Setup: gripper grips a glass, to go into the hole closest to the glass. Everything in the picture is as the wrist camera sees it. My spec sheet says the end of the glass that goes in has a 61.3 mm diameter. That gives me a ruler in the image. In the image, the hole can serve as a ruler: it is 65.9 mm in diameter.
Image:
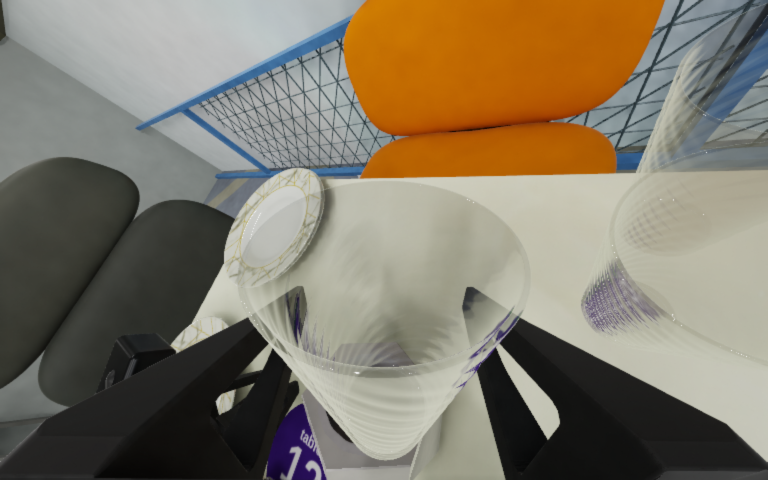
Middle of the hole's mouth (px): [369, 392]
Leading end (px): [385, 405]
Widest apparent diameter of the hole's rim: 93 px
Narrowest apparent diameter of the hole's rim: 86 px
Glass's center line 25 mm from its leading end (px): [385, 391]
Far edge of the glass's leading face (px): [384, 363]
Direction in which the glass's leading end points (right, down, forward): [0.01, 0.79, 0.61]
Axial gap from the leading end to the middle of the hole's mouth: 7.3 mm
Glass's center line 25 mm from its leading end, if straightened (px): [386, 384]
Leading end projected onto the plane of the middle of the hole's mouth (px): [385, 411]
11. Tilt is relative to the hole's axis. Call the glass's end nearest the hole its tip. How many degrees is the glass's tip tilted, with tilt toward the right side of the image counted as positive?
2°
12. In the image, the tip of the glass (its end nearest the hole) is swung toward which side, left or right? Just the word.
right
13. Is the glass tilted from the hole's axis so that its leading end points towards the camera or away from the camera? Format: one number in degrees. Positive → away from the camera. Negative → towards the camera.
9
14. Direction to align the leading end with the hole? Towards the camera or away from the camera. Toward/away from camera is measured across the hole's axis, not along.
Away
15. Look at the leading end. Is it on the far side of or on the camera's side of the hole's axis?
Camera's side
